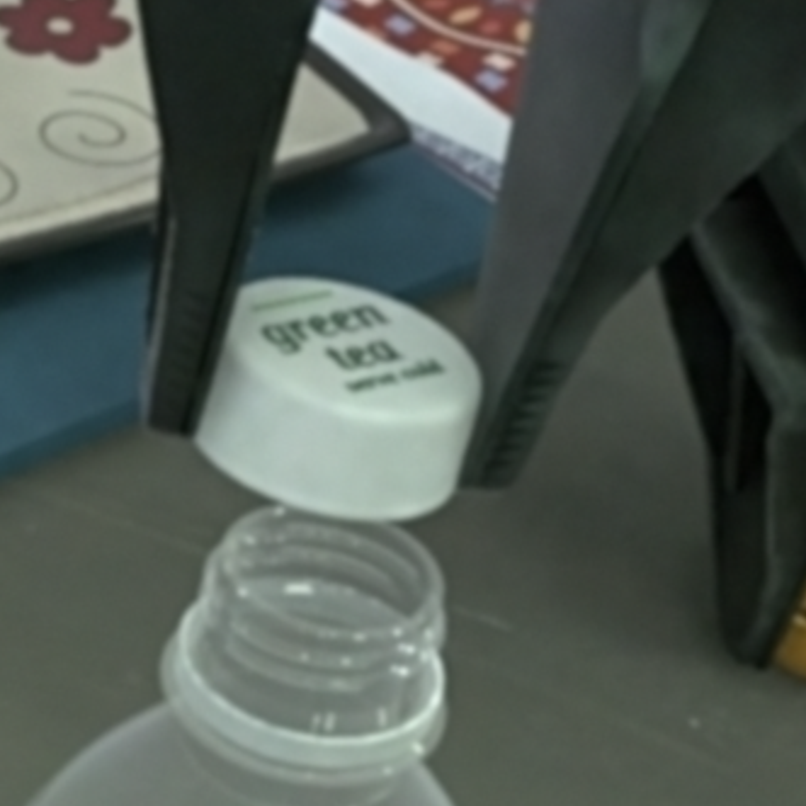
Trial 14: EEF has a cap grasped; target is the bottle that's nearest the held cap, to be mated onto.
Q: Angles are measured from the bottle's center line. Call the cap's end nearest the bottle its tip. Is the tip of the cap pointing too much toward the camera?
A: Yes

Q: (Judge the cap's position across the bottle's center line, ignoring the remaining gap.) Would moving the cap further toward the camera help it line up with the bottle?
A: Yes

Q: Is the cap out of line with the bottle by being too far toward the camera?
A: No

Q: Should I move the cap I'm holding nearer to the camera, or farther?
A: I should move it nearer.

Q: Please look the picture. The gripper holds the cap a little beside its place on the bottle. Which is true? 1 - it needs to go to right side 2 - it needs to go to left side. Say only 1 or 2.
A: 1

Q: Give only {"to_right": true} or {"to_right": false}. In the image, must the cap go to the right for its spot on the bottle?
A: {"to_right": true}

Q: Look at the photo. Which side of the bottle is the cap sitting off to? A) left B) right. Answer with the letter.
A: A

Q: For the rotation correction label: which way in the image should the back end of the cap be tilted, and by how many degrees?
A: Left, 4°

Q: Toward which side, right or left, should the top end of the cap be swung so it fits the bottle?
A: left
